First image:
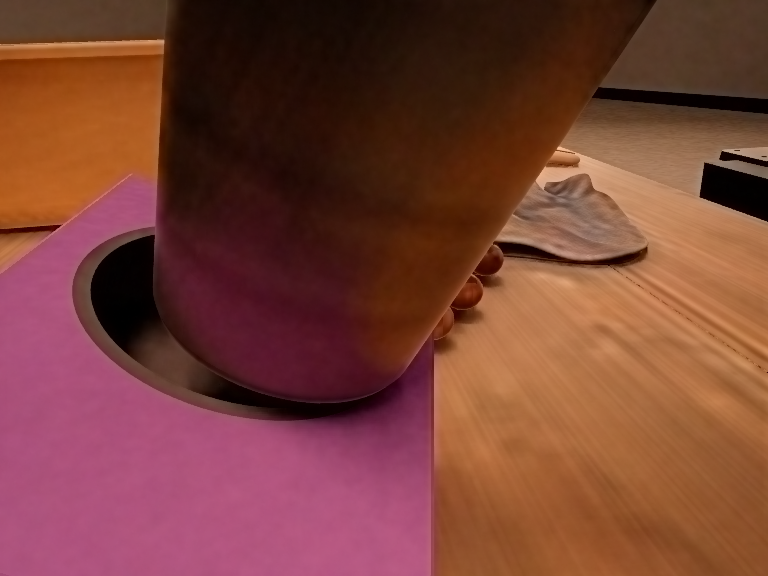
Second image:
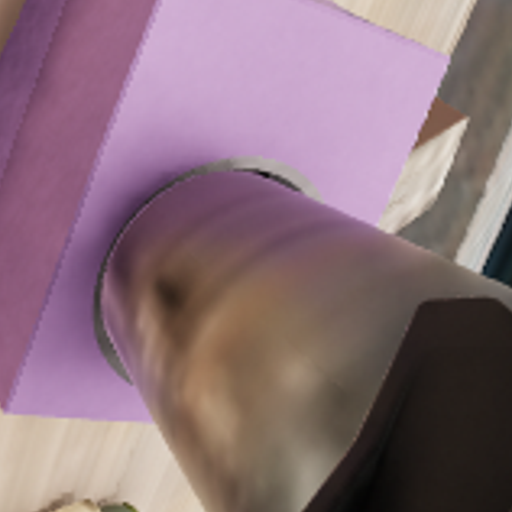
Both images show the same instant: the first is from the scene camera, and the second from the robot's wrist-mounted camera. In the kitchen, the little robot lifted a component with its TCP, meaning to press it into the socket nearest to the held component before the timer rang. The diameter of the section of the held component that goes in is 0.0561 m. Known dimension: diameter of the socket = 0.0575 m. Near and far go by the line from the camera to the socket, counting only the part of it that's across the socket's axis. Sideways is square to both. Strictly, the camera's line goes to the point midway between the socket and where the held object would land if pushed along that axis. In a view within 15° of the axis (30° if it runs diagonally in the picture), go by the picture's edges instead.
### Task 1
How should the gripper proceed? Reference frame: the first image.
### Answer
Shift the component 8 mm left and 4 mm farther from the camera. Then guide it straight in.
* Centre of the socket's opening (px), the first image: [244, 307]
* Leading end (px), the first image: [286, 318]
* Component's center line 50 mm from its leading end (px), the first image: [370, 72]
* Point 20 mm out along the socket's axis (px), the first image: [272, 222]
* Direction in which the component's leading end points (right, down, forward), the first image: [-0.34, 0.81, 0.47]
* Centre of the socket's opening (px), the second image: [219, 283]
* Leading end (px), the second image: [201, 271]
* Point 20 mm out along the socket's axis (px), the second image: [264, 326]
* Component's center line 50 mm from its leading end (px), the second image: [333, 392]
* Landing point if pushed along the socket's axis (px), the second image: [195, 265]
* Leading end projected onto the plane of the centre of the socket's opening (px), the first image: [281, 330]
